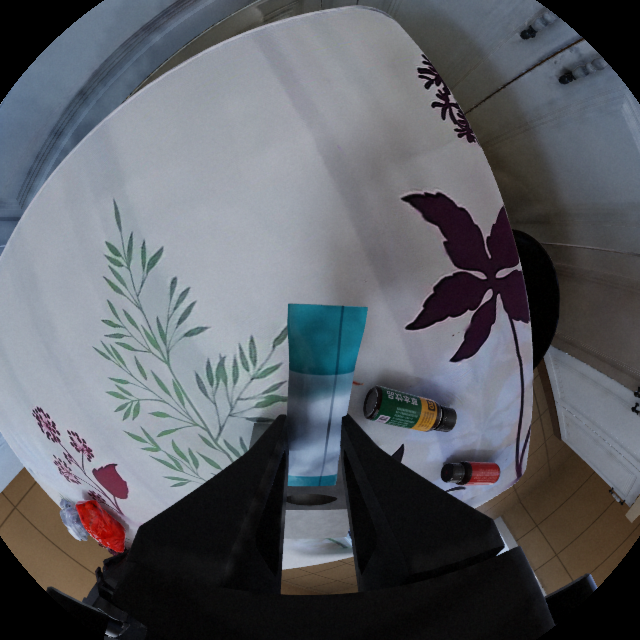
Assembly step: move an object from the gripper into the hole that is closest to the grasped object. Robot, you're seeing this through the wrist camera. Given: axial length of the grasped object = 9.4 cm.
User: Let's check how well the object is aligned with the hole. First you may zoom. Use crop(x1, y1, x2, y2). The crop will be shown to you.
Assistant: crop(160, 280, 460, 580)
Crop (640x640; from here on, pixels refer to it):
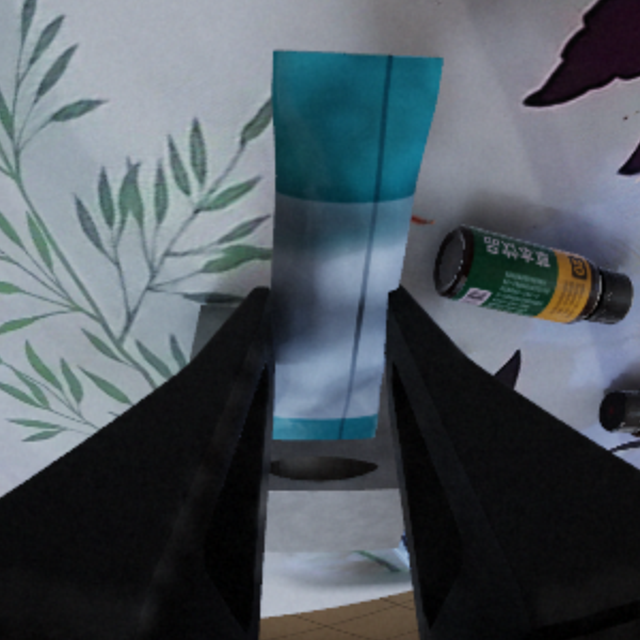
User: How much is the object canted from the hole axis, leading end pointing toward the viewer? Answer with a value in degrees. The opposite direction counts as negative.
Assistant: -5
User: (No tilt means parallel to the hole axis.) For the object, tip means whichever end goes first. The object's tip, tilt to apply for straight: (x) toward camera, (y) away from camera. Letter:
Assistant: x
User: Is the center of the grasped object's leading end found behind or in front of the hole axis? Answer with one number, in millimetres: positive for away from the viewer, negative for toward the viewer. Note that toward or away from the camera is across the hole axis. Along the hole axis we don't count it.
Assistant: -2.9
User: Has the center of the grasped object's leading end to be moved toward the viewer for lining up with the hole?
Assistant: no
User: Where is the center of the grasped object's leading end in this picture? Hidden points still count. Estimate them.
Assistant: (320,438)
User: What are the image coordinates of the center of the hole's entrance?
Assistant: (319,468)
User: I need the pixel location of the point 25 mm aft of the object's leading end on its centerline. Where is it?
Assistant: (327,374)
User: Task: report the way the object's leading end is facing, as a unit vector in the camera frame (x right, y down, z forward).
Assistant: [-0.08, 0.93, 0.35]
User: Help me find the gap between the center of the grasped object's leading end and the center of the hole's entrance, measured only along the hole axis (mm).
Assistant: 16.8
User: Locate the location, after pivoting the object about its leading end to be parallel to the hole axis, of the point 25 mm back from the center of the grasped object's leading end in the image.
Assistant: (327,366)
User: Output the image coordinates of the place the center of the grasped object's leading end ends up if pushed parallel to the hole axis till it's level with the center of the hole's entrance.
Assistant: (316,477)
